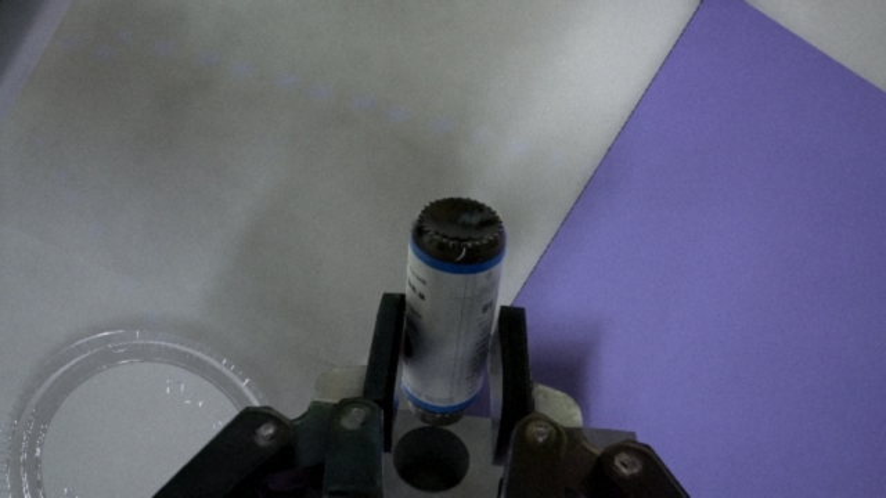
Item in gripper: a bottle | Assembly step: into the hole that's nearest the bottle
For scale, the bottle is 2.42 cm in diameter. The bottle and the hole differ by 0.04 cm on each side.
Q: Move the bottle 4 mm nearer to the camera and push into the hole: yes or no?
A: Yes. It's already straight, so go ahead.
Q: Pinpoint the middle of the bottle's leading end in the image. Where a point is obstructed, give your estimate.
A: (438, 402)
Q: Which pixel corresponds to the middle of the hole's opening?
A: (431, 457)
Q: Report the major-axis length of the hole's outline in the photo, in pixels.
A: 77 px
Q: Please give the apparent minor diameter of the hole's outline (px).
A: 65 px
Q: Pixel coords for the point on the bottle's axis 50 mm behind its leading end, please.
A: (453, 281)
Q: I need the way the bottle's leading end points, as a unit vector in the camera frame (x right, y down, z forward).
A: [-0.08, 0.78, 0.63]
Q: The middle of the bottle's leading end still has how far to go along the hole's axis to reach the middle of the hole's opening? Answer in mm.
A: 23 mm
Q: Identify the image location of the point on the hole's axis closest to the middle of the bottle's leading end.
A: (437, 411)
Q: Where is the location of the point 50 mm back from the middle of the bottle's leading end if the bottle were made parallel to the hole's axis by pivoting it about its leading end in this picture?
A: (455, 277)
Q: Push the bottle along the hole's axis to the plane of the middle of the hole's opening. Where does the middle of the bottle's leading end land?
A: (432, 448)
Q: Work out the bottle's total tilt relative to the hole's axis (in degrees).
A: 2°
